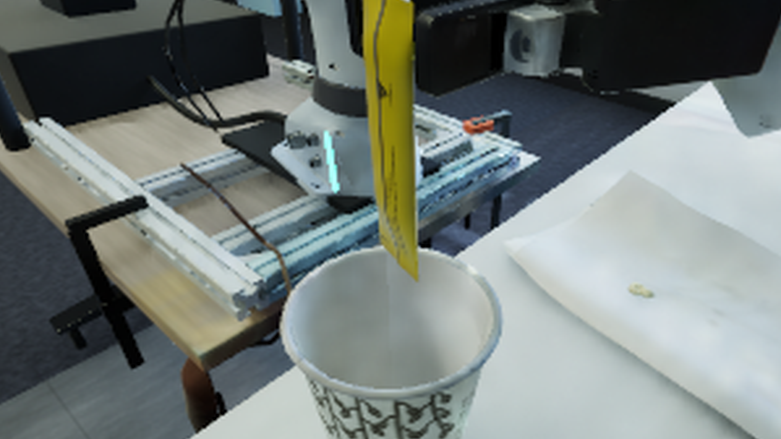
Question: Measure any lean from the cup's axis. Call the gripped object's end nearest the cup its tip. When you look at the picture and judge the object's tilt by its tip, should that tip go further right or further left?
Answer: The tip should go further left.
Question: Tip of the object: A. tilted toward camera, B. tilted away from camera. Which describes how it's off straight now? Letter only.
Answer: B
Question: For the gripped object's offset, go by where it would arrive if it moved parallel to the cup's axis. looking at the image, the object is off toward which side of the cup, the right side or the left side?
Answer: the right side
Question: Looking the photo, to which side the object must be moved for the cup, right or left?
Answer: Left
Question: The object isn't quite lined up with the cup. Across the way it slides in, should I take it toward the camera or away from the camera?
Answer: toward
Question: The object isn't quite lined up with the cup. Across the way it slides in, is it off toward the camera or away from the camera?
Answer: away
